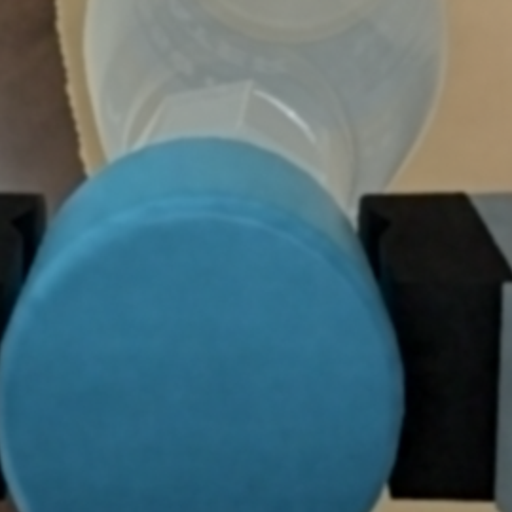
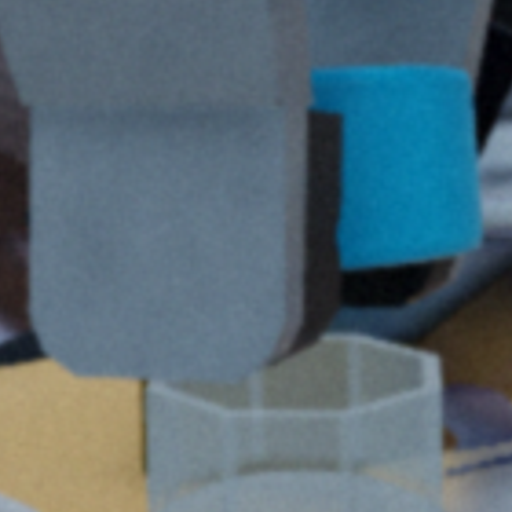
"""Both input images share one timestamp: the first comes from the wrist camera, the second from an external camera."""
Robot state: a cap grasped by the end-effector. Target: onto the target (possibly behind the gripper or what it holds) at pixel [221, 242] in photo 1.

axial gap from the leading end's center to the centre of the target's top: 9 mm
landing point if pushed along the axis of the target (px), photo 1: (214, 245)
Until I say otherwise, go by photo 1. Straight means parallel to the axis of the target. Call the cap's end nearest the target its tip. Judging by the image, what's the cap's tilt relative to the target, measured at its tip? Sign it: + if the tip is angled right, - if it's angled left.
-6°
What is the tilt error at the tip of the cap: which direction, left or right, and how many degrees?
Left, 6°
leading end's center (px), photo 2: (296, 263)
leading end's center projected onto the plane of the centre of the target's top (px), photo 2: (297, 374)
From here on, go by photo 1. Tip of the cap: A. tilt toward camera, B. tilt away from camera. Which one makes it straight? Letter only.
A
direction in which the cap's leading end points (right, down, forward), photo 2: [0.07, 1.00, -0.07]
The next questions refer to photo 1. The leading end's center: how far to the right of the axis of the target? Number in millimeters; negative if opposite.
-1
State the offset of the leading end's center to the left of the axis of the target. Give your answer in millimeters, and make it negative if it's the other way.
1
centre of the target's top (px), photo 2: (296, 371)
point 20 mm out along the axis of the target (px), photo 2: (292, 133)
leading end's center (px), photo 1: (201, 302)
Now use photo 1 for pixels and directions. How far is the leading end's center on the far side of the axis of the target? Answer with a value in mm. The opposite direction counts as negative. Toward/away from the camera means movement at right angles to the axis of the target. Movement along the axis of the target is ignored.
1
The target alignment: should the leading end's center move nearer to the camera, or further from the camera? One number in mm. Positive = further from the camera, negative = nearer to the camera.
-1
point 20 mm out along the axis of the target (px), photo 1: (191, 383)
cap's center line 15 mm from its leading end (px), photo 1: (199, 410)
